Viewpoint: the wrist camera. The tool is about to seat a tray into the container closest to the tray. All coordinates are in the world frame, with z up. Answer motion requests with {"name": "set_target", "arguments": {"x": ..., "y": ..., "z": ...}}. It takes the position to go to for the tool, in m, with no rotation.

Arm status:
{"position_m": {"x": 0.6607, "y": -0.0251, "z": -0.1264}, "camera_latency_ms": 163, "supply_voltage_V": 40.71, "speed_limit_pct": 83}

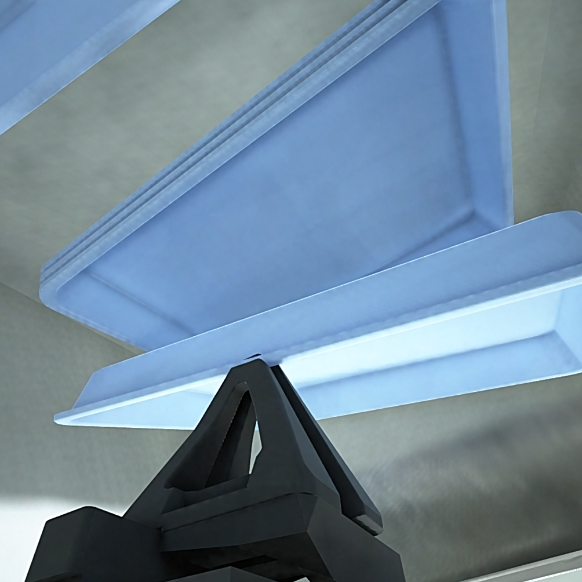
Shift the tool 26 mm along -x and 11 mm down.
{"name": "set_target", "arguments": {"x": 0.6347, "y": -0.0251, "z": -0.1374}}
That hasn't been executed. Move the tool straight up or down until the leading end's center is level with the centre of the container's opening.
{"name": "set_target", "arguments": {"x": 0.6607, "y": -0.0251, "z": -0.1921}}
